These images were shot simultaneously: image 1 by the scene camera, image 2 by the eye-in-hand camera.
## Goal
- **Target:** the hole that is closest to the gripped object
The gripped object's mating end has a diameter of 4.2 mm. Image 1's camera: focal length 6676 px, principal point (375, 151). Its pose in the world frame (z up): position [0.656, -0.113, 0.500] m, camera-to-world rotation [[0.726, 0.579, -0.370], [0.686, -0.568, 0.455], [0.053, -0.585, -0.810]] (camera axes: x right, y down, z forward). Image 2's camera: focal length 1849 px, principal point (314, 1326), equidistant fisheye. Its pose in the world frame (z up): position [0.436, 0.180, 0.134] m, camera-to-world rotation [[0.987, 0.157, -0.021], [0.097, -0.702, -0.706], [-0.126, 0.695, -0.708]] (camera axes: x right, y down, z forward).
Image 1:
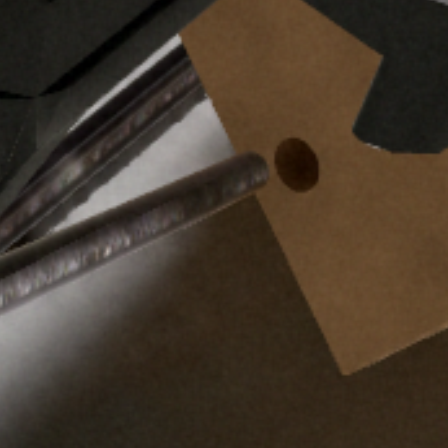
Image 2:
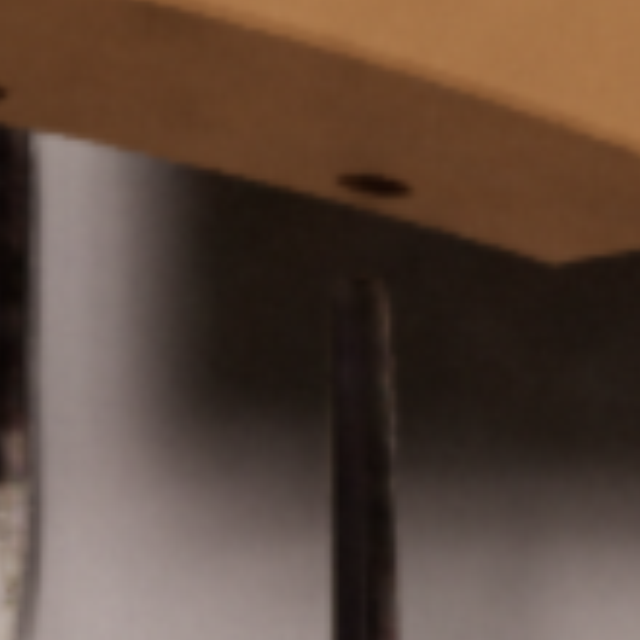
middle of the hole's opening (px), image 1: (296, 164)
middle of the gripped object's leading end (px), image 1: (257, 168)
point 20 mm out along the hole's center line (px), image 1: (159, 224)
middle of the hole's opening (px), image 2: (373, 185)
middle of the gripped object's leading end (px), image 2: (358, 279)
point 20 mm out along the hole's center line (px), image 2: (329, 467)
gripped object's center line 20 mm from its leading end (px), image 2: (364, 561)
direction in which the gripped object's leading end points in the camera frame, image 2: [-0.01, -0.99, -0.10]
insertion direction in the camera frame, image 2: [0.14, -0.93, -0.34]
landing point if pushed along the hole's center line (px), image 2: (374, 176)
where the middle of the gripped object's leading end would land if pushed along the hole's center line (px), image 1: (306, 147)

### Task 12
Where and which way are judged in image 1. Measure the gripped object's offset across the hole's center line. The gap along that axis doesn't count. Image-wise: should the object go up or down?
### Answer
Down

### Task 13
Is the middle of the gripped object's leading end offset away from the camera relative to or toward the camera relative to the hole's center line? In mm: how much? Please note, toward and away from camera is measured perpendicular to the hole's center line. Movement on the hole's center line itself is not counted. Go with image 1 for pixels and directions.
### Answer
toward, 1.9 mm

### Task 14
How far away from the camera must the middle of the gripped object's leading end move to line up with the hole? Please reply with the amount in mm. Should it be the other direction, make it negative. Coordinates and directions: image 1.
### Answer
1.9

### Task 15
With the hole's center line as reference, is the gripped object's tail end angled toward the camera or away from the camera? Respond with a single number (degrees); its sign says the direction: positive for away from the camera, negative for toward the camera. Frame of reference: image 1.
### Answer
-17

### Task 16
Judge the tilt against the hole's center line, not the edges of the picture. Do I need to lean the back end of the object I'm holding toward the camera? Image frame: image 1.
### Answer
No.
